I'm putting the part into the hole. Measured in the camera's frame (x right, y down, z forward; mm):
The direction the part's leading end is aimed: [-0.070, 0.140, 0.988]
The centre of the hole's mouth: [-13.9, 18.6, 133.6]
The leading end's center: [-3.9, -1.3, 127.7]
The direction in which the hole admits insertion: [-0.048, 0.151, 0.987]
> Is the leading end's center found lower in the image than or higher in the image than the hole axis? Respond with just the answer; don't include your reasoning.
Higher
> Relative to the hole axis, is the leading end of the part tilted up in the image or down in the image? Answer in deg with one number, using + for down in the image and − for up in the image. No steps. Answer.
-1
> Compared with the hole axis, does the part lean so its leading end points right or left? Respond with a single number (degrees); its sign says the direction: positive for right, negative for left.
-1
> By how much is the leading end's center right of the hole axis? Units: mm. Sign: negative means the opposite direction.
9.5
